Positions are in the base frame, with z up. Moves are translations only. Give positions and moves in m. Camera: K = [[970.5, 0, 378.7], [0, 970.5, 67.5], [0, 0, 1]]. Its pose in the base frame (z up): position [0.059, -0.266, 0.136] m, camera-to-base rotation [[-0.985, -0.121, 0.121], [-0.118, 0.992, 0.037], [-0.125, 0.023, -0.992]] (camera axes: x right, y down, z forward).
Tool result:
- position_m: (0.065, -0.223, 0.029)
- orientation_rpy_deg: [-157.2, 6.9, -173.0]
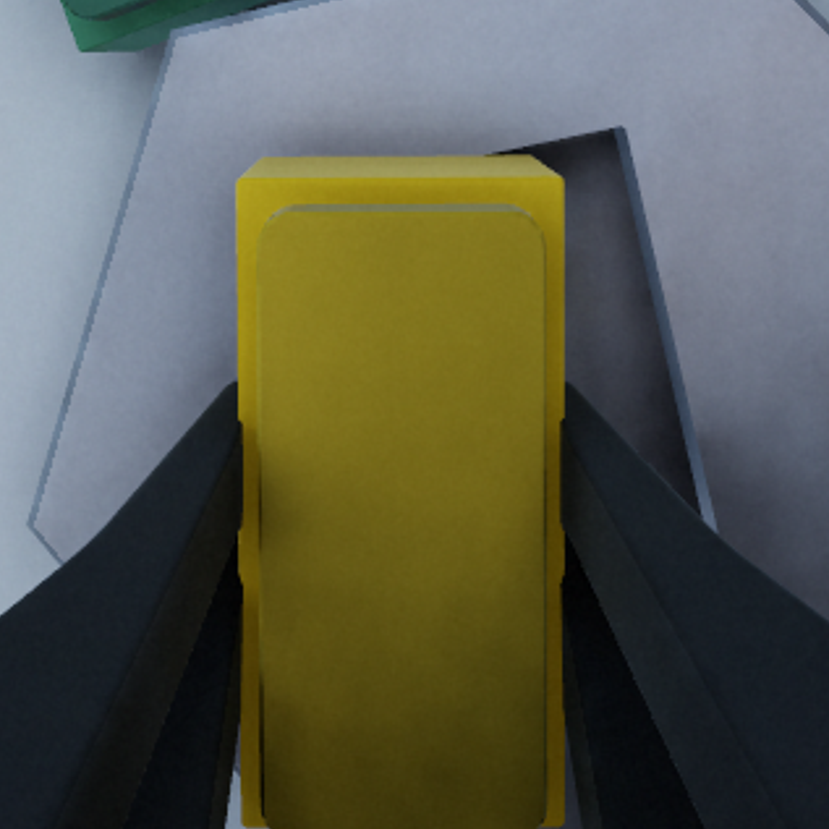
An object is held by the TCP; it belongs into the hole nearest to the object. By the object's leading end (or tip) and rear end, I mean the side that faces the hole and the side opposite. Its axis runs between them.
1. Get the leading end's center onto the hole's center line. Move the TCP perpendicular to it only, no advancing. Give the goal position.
(0.049, -0.224, 0.029)

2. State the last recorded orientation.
[-157.2, 6.9, -173.0]
